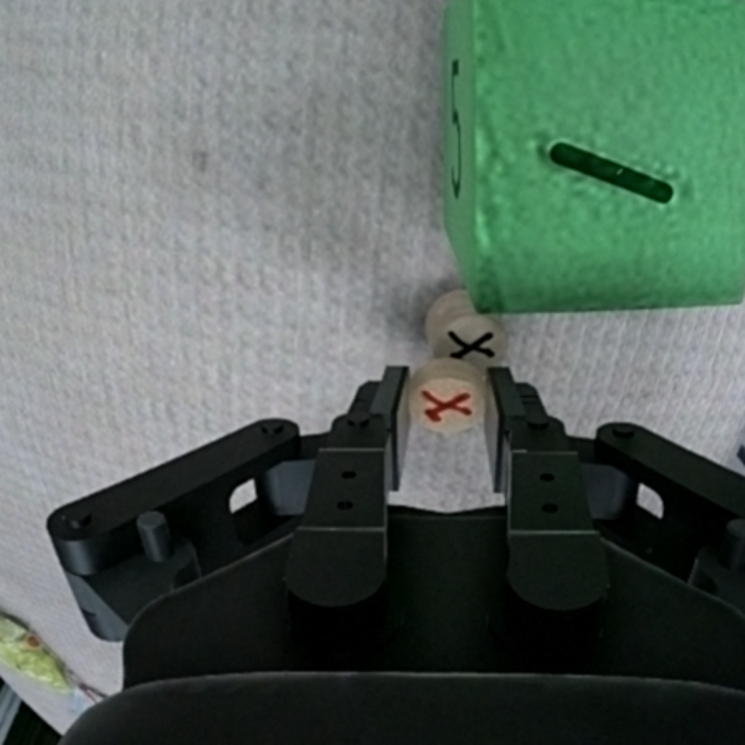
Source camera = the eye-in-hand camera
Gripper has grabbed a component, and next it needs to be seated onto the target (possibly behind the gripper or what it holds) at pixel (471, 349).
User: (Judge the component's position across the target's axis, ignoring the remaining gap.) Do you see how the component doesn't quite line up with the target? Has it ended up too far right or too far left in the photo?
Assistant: It's ended up too far left.
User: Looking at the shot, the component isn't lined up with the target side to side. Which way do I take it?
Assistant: Right
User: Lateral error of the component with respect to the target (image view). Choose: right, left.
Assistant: Left
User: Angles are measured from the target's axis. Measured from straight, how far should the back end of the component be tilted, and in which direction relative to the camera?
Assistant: 6.8°, toward the camera
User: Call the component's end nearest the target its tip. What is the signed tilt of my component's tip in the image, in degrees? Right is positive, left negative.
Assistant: 5.8°
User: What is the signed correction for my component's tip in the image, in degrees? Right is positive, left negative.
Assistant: -5.8°
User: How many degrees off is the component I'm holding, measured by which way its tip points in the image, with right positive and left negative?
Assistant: 5.8°
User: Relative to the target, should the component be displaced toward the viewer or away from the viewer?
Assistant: Toward the viewer
